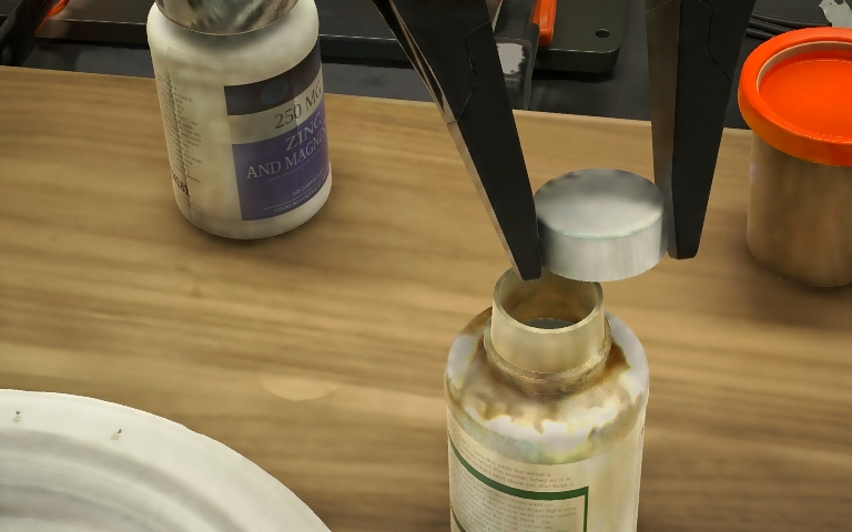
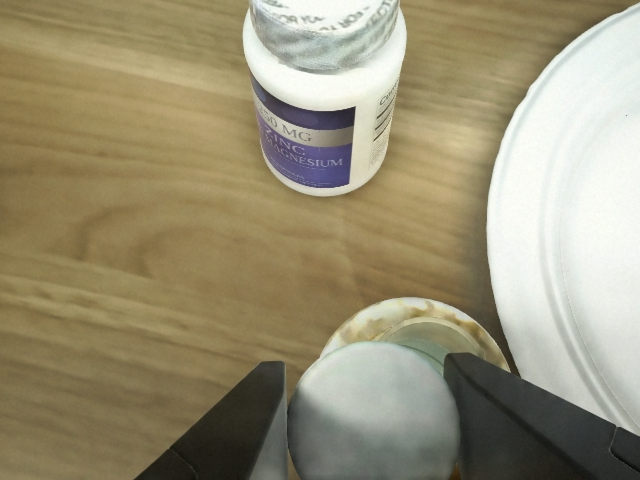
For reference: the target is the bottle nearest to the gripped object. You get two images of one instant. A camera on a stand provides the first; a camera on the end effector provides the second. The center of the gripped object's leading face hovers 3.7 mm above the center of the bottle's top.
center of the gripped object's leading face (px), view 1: x=599, y=246
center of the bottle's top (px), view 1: x=548, y=294
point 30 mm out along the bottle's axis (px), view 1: x=551, y=177
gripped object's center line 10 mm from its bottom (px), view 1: x=598, y=203
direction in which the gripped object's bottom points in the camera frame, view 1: [0.07, 0.83, 0.55]
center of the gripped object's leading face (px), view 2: x=368, y=425
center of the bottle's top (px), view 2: x=429, y=375
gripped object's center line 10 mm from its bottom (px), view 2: x=373, y=429
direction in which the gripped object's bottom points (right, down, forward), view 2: [-0.02, 0.21, 0.98]
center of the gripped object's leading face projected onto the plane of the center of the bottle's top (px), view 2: x=366, y=427
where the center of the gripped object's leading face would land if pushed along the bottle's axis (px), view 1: x=598, y=259

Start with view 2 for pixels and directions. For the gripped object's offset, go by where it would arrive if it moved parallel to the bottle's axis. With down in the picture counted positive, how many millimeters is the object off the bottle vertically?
8.9 mm

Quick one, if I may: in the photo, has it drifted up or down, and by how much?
Down, 8.9 mm

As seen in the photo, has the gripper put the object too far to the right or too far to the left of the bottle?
It has put it too far to the left.

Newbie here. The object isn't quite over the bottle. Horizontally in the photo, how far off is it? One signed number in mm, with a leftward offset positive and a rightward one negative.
+11.3 mm

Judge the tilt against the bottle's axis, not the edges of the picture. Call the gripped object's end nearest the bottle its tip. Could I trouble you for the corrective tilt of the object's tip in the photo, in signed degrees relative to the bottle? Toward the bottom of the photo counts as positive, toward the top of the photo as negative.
+10°

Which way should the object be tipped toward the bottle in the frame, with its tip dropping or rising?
dropping
